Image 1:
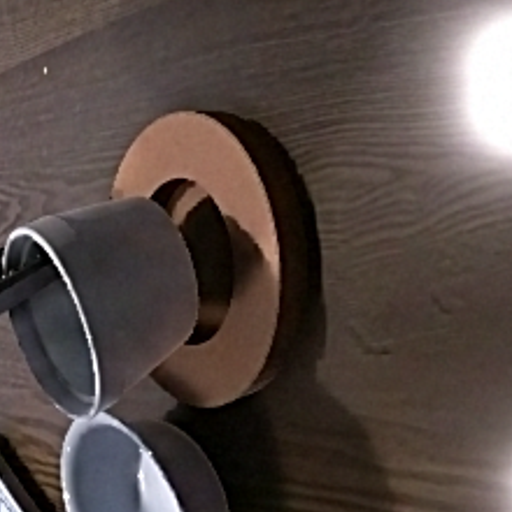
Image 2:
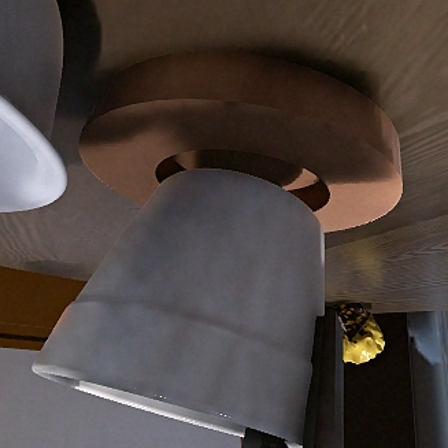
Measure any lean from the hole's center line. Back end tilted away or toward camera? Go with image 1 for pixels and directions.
away

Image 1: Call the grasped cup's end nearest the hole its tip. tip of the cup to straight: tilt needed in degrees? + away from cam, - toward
+6.8°

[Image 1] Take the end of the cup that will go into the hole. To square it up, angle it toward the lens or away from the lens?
Away from the lens

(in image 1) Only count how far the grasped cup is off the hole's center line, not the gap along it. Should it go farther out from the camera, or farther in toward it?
Farther in toward the camera, 4 mm.

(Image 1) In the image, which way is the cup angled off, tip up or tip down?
Tip up

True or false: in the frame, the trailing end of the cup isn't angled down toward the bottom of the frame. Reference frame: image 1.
False

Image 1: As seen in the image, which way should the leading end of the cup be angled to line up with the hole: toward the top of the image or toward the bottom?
bottom
